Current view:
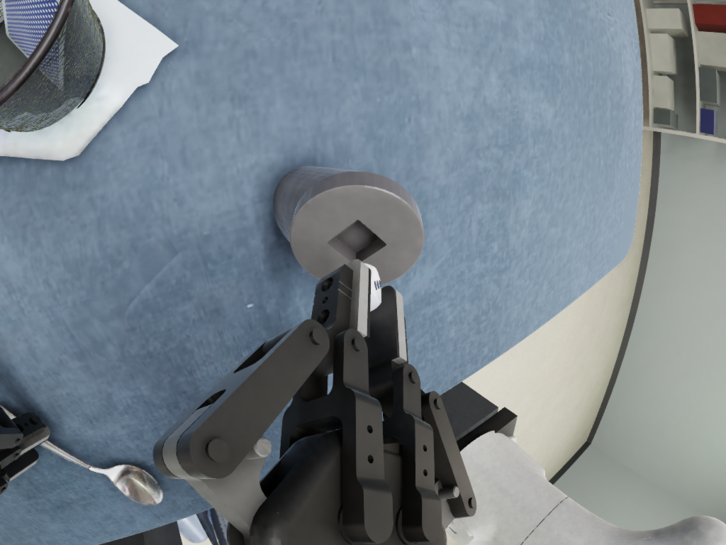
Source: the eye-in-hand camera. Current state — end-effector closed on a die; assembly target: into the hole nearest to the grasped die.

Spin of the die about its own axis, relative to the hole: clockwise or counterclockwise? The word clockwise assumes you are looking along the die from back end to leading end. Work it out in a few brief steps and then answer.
Across its leading end, its midline runs from (344,278) to (377,271)
Matched to the hole, that would run from (348,282) to (374,266)
So it's rolled about 25° clockwise
=> Clockwise
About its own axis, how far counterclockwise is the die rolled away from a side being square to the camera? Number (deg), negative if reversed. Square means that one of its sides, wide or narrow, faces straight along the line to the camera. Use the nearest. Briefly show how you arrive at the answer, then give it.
Across its leading end, its midline runs from (344,278) to (377,271)
Square to the camera, that would run from (343,274) to (378,275)
So it's rolled about 19° counterclockwise
=> +19
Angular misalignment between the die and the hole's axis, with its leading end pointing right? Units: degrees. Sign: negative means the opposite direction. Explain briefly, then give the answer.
Leading end at (360,275)
10 mm back along its center line: (360,291)
If it were straight, that would be at (360,291)
The difference has a component of 0.4 px left
At about 2.23 px/mm, that's 0.4 / 2.23 = 0.2 mm
Its back end leans asin(0.2 / 10) = 1° that way, so its leading end points right
=> +1
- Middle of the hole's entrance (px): (356,243)
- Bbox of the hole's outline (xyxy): [326, 219, 387, 265]
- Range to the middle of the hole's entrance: 19.0 cm
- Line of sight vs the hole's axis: 41°
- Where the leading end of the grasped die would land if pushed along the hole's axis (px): (360,239)
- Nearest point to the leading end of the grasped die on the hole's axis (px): (356,278)
